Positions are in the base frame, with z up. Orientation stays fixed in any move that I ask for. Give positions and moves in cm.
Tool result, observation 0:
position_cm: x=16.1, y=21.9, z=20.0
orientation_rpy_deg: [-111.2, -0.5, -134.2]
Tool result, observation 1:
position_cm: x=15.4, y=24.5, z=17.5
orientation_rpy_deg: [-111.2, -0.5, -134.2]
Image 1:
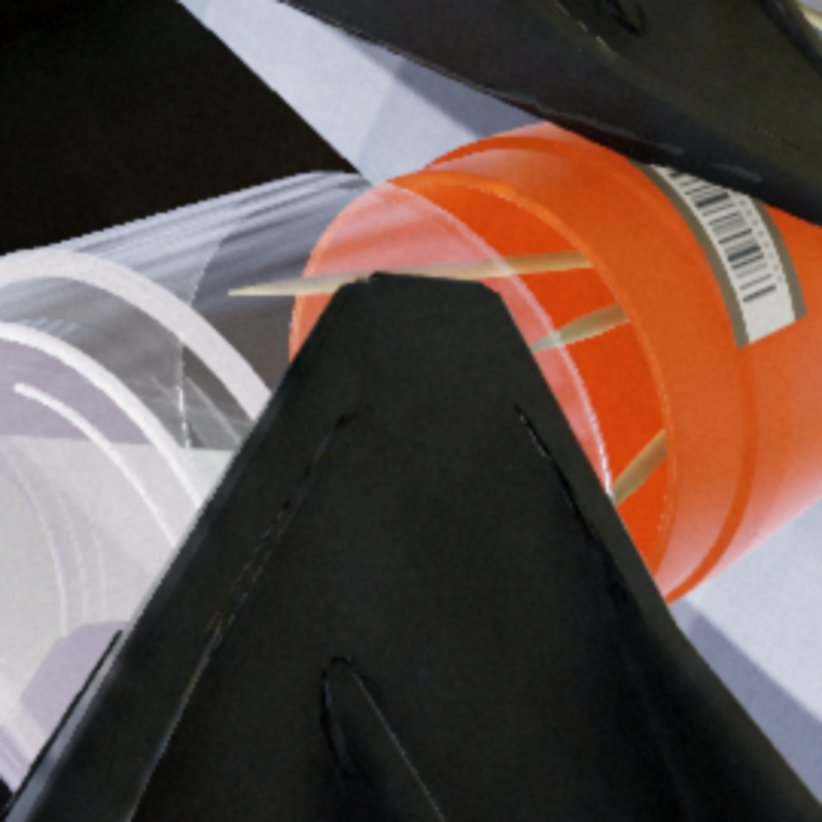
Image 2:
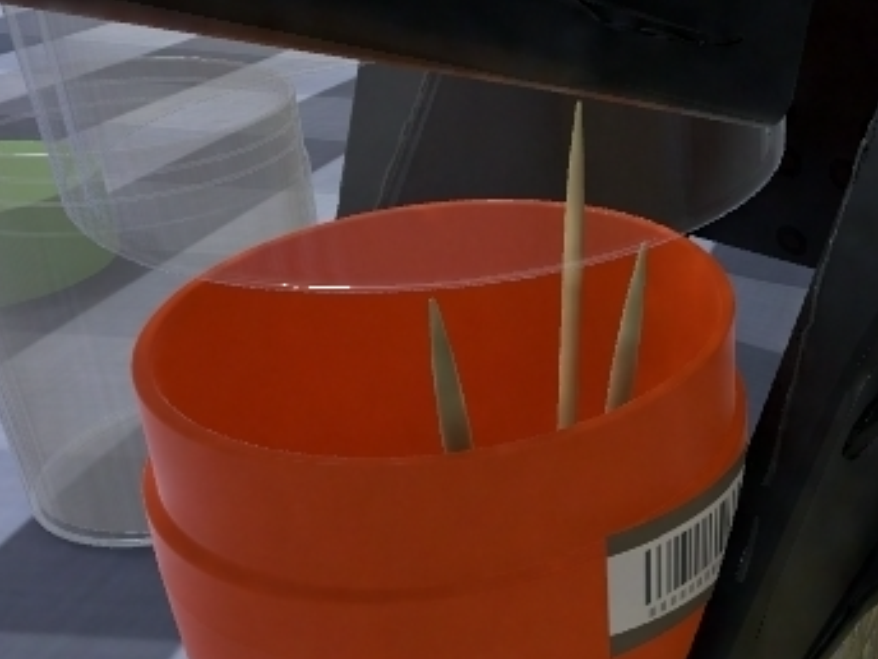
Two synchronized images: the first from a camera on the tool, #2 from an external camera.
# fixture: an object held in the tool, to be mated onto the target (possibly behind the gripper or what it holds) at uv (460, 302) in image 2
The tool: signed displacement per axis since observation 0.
x=-0.7, y=2.6, z=-2.5
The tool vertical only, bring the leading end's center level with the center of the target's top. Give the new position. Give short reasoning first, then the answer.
Now at x=15.4, y=24.5, z=17.5
Move by x=0.0, y=0.0, z=-1.5
x: 15.4 + 0.0 = 15.4
y: 24.5 + 0.0 = 24.5
z: 17.5 - 1.5 = 16.0
Final answer: x=15.4, y=24.5, z=16.0
